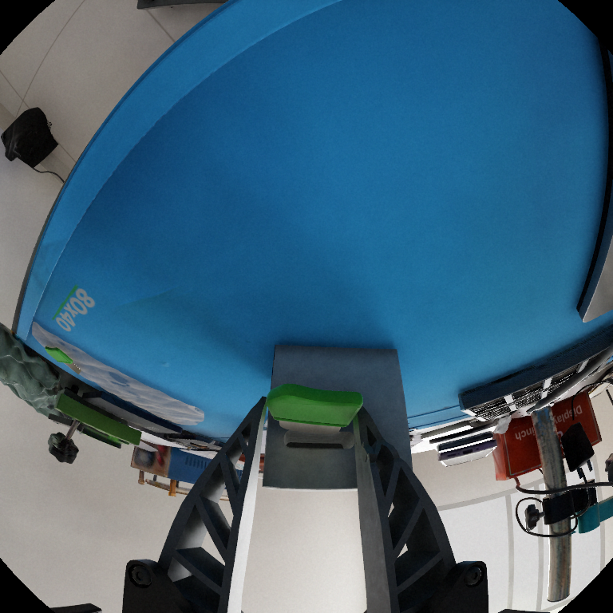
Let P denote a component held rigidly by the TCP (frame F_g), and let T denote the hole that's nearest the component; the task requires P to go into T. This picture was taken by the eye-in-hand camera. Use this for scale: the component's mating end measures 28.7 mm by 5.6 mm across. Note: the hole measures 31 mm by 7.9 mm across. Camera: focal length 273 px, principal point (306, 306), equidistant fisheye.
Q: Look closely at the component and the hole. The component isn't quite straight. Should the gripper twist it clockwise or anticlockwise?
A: anticlockwise
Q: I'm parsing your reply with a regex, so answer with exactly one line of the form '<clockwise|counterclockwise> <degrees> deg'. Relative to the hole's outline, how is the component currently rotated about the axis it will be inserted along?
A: clockwise 4.8 deg
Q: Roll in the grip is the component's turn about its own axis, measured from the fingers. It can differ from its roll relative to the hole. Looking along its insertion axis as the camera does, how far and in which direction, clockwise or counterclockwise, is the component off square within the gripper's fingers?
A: It's 5.5° clockwise off square in the fingers.
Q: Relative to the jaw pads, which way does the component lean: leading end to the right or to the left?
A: right
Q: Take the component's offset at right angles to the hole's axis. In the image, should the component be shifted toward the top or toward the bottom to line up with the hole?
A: Toward the bottom
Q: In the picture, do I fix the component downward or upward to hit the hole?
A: Fix it downward in the picture.
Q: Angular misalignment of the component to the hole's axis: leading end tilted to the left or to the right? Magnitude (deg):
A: right, 1.7°
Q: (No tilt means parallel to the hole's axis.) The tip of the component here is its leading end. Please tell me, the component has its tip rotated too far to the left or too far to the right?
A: Too far to the right.
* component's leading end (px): (309, 432)
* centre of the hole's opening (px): (319, 439)
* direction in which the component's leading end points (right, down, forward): [-0.02, 0.64, 0.77]
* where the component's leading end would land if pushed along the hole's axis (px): (308, 432)
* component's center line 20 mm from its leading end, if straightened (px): (312, 420)
